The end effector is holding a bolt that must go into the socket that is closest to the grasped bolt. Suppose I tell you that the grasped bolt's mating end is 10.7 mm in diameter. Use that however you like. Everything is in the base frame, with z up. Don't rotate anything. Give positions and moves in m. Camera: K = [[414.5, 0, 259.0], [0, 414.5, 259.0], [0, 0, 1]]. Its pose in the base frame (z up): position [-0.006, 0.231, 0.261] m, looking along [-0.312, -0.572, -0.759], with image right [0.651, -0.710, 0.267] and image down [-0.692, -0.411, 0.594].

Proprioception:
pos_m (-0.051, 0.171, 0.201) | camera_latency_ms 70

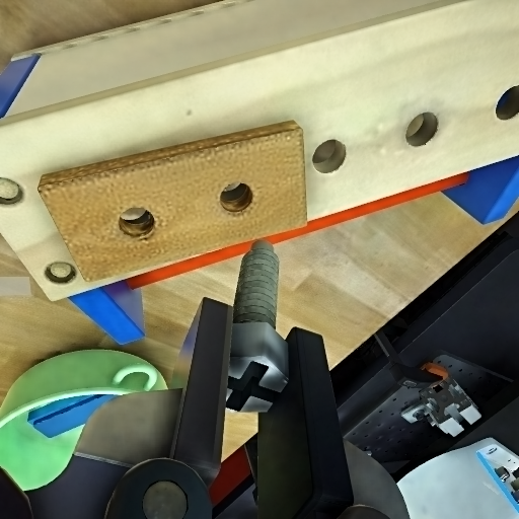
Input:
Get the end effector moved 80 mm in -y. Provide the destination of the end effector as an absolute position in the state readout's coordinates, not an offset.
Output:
(-0.051, 0.091, 0.201)
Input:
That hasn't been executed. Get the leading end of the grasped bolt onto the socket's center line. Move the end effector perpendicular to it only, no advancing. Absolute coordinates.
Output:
(-0.052, 0.171, 0.201)
